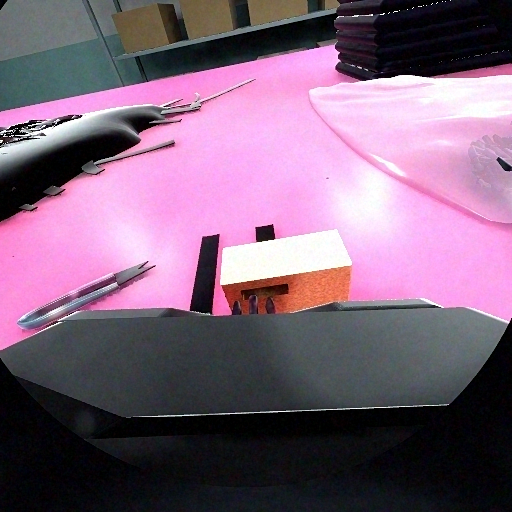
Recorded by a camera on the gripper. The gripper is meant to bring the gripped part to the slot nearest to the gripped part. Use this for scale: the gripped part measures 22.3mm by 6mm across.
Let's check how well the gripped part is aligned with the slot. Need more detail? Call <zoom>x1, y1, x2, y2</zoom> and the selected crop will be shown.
<zoom>200, 240, 340, 380</zoom>
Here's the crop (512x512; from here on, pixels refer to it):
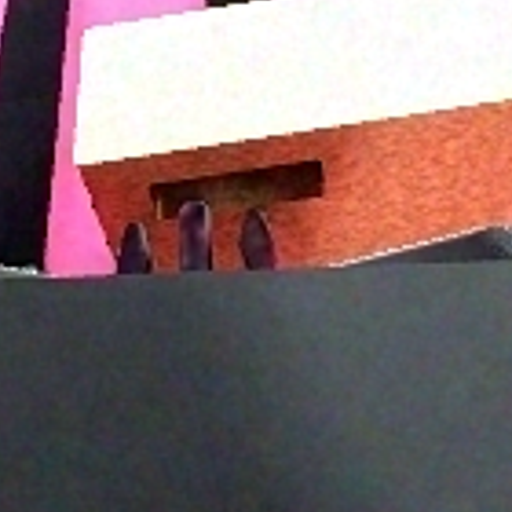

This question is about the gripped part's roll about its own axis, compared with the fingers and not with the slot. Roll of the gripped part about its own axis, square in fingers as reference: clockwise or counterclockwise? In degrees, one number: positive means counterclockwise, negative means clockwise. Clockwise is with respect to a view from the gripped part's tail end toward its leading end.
6

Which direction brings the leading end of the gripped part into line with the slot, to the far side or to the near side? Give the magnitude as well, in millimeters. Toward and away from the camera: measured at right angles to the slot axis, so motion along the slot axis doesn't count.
0 mm

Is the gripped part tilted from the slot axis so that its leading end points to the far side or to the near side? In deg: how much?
near side, 1°

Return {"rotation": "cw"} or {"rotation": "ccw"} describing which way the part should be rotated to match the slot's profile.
{"rotation": "ccw"}

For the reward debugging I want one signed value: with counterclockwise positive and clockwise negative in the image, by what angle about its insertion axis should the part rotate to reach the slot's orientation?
3°
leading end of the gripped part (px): (194, 208)
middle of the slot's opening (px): (237, 190)
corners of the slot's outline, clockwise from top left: (146, 185), (321, 158), (326, 196), (158, 220)
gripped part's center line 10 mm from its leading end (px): (196, 268)
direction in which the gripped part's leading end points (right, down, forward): [-0.04, -0.68, 0.74]
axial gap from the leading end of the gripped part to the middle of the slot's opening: 3 mm
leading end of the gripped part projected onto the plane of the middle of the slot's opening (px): (194, 191)
